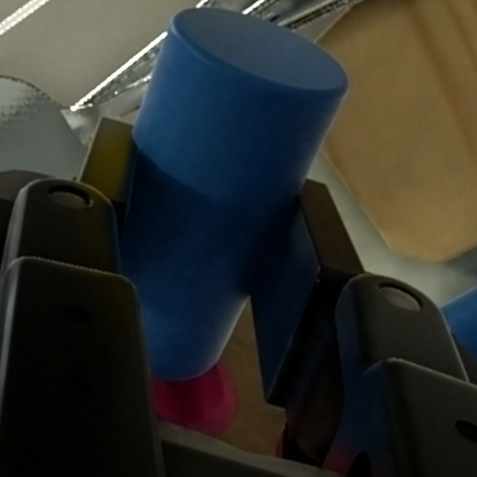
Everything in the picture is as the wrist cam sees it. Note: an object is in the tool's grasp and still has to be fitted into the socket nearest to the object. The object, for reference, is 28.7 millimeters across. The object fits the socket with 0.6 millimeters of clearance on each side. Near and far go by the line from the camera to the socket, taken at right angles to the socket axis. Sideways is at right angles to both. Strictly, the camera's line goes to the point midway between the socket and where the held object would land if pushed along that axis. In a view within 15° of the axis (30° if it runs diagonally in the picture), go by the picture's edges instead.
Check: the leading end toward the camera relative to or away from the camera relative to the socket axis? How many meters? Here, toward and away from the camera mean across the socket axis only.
toward, 0.0025 m
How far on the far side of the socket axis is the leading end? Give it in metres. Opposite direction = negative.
-0.0025
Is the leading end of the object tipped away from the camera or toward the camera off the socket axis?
away
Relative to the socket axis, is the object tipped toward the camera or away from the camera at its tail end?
toward
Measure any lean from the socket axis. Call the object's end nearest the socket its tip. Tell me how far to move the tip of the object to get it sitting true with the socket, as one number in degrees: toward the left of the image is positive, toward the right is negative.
10°
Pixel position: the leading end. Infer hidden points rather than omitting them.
(147, 322)
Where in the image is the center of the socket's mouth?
(157, 356)
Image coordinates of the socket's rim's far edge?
(179, 323)
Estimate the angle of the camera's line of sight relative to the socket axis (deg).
58 degrees
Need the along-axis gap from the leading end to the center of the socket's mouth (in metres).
0.0059 m
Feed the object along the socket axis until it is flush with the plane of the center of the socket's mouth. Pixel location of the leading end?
(131, 345)
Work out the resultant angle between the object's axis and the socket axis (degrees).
14 degrees
